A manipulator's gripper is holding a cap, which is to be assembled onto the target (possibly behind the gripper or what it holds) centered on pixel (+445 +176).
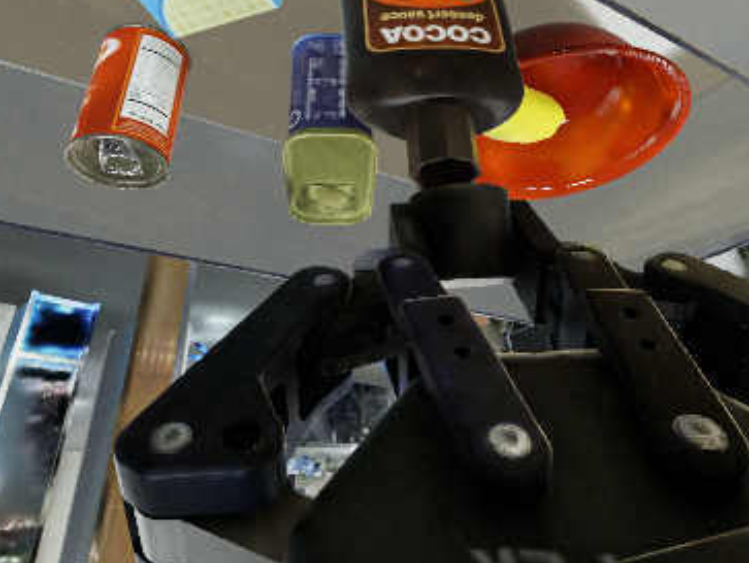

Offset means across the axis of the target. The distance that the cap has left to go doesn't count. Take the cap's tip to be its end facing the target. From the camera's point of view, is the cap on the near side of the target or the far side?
The near side.

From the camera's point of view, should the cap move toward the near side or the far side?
Toward the far side.

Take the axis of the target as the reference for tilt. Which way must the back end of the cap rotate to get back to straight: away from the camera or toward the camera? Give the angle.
Toward the camera, 16°

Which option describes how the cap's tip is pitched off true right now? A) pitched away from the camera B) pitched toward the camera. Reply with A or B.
B

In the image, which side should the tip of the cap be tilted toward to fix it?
Left

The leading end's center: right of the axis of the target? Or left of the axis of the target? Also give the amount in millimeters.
Right, 3.0 mm

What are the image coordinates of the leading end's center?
[457, 195]

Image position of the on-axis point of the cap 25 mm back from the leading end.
[464, 278]

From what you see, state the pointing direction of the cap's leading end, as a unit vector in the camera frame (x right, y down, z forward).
[-0.04, -0.96, 0.29]

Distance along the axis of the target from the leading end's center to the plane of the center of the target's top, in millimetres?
17.9 mm

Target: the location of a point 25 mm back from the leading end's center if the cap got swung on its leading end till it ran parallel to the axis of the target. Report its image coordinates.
[468, 272]
